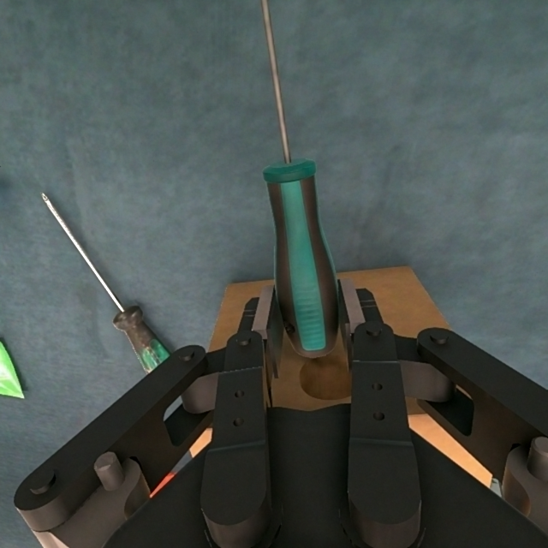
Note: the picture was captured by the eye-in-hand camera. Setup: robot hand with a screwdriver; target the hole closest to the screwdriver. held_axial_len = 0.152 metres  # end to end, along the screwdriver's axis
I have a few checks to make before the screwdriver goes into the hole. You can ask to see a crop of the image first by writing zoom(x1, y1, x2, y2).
zoom(190, 130, 520, 460)
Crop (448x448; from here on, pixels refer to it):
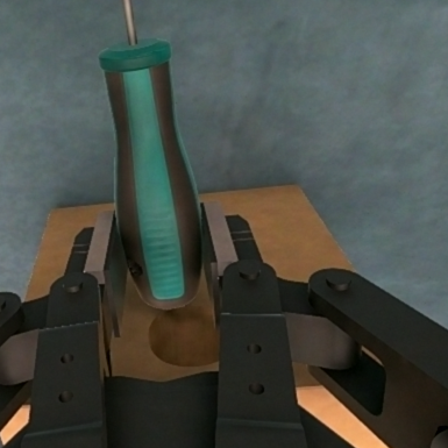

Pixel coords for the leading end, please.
[170, 295]

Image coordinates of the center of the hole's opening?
[190, 334]

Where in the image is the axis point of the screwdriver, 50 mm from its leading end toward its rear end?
[149, 156]

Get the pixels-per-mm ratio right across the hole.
2.9

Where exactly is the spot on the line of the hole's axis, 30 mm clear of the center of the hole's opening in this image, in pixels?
[184, 262]

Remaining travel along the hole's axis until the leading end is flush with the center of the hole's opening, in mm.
17.9 mm

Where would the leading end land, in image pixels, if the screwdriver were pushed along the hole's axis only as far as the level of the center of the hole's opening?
[174, 336]

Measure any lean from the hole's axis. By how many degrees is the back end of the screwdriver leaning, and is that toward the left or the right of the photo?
2°, toward the left.

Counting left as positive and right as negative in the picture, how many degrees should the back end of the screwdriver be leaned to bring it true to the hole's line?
-2°
